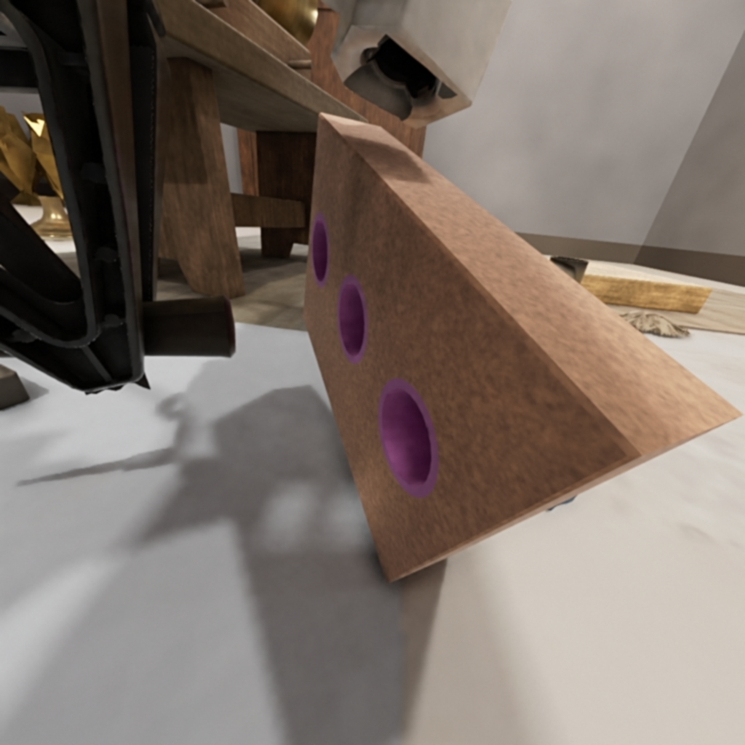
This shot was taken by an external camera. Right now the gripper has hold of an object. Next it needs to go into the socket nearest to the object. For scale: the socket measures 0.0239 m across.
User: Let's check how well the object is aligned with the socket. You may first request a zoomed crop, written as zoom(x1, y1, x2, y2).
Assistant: zoom(50, 130, 400, 480)
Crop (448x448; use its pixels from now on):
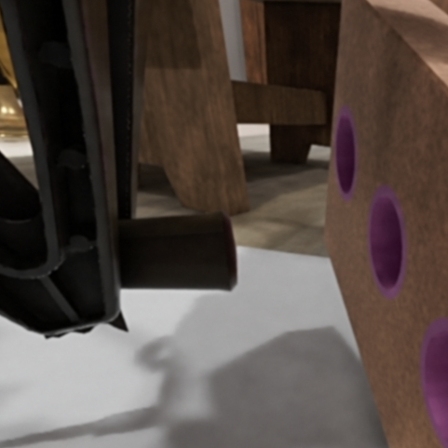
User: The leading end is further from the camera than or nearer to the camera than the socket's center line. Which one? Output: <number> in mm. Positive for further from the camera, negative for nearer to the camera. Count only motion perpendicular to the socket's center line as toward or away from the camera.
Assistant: 4.5
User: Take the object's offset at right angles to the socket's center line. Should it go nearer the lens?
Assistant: Yes
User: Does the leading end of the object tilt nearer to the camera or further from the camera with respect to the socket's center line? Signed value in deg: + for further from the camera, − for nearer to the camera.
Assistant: 1
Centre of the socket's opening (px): x=384, y=243
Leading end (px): x=236, y=251
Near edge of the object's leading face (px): x=236, y=251
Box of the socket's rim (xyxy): [370, 194, 402, 289]
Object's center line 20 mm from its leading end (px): x=133, y=254
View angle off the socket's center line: 70 degrees
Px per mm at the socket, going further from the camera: 1.3
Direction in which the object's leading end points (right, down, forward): [0.91, -0.10, 0.40]
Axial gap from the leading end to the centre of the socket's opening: 35.0 mm
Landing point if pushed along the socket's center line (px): x=378, y=244
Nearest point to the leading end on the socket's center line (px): x=236, y=250
